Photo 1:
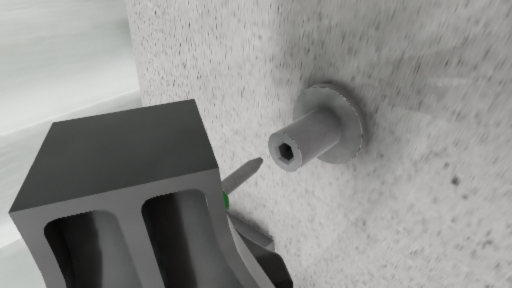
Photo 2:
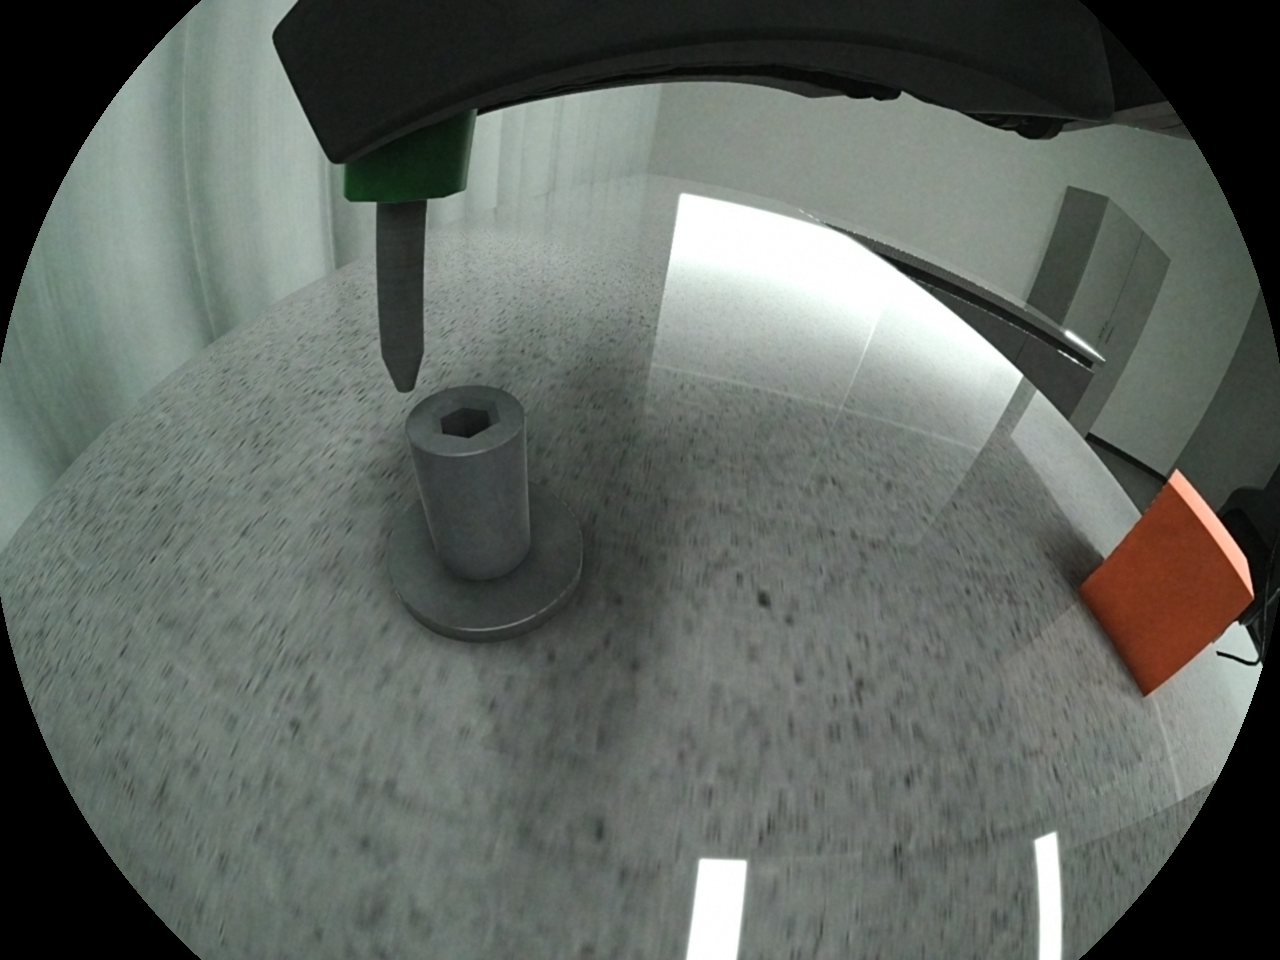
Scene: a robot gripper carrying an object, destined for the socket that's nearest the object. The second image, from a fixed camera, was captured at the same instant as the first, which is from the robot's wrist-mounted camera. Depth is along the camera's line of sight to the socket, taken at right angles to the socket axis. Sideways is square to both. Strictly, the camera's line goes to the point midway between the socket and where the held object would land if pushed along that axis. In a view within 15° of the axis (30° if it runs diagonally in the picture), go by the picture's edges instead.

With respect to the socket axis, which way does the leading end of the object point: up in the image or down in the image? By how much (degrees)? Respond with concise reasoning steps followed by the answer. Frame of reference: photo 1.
Leading end at (261, 159)
20 mm back along its center line: (234, 180)
If it were straight, that would be at (231, 177)
The difference has a component of 4.0 px down in the image
At about 2.14 px/mm, that's 4.0 / 2.14 = 1.9 mm
Its back end leans asin(1.9 / 20) = 5° that way, so its leading end points up in the image
Answer: up, 5 degrees
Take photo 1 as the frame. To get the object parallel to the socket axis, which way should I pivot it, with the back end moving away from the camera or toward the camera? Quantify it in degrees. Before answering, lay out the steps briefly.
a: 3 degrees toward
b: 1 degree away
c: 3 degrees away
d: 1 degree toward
If it were straight, the object would be seen about 55° from end-on
It's seen about 52° from end-on
Its back end leans 55 - 52 = 3° toward the camera, so its leading end points away from the camera
Answer: c
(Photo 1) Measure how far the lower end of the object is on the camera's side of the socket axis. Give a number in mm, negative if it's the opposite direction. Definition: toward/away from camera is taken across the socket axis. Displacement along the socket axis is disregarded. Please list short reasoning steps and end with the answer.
Photo 1: leading end at (261, 159), socket at (283, 152)
Photo 2: leading end at (405, 388), socket at (464, 415)
Let g be the gap along the axis, d the offset away from photo 1's camera, and s the offset downward in photo 1
s ≈ -3.0 mm
In photo 1 it looks 11.5 mm out along the axis: 0.78 g + 0.63 d + 0.01 s = 11.5
In photo 2 it looks -9.5 mm across the axis (right is positive): -0.91 d + 0.41 s = -9.5
Solving: g = 7.4 mm, d = 9.1 mm
Answer: -9.1
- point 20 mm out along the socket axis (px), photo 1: (255, 170)
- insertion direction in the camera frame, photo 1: [0.71, -0.40, 0.58]
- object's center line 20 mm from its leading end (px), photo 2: (400, 273)
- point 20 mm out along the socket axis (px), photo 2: (456, 308)
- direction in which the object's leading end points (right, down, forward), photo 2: [-0.23, 0.70, 0.67]
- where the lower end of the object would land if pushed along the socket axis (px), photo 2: (412, 426)
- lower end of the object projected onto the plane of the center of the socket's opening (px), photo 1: (271, 153)
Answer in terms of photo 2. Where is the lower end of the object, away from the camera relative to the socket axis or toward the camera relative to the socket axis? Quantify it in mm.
toward, 0.3 mm
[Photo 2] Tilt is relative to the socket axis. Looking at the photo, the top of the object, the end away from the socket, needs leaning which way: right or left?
left
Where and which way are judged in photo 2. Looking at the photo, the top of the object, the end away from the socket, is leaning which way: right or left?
right
